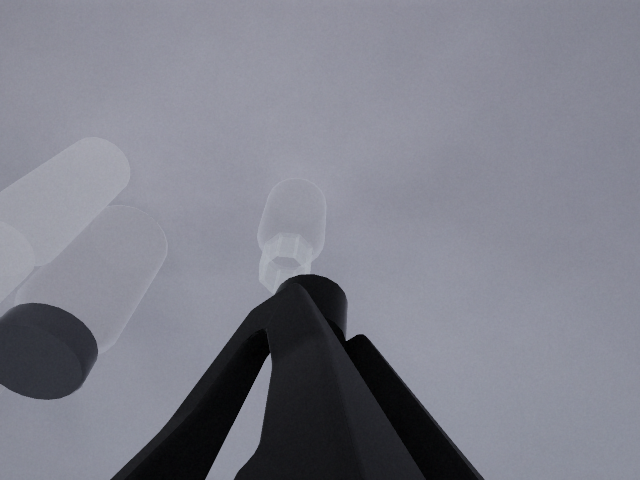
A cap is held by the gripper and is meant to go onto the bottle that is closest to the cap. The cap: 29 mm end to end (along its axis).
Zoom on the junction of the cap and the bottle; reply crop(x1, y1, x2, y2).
crop(230, 200, 420, 390)
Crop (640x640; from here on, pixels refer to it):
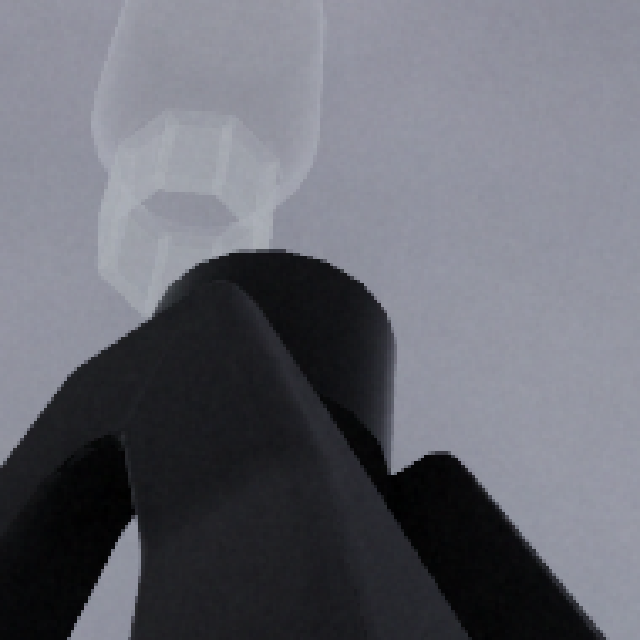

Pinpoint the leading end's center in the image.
(272, 345)

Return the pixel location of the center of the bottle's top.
(182, 250)

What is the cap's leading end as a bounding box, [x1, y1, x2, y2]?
[150, 248, 397, 434]

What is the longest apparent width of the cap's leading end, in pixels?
246 px

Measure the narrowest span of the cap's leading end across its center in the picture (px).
183 px

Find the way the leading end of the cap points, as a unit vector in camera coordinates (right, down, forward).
[0.09, -0.56, 0.82]

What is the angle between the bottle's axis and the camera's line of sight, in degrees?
34°

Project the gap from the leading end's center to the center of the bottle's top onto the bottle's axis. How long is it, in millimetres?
6.8 mm

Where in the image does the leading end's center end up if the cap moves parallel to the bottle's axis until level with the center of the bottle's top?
(277, 292)

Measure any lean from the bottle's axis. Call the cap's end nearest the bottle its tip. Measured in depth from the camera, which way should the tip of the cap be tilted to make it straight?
Away from the camera

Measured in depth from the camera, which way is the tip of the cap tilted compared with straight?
Toward the camera

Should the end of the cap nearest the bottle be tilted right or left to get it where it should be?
left

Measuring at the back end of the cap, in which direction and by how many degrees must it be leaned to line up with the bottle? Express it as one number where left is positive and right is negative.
-2°

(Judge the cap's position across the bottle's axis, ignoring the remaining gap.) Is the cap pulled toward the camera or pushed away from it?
pushed

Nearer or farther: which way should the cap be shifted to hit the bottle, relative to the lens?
Nearer
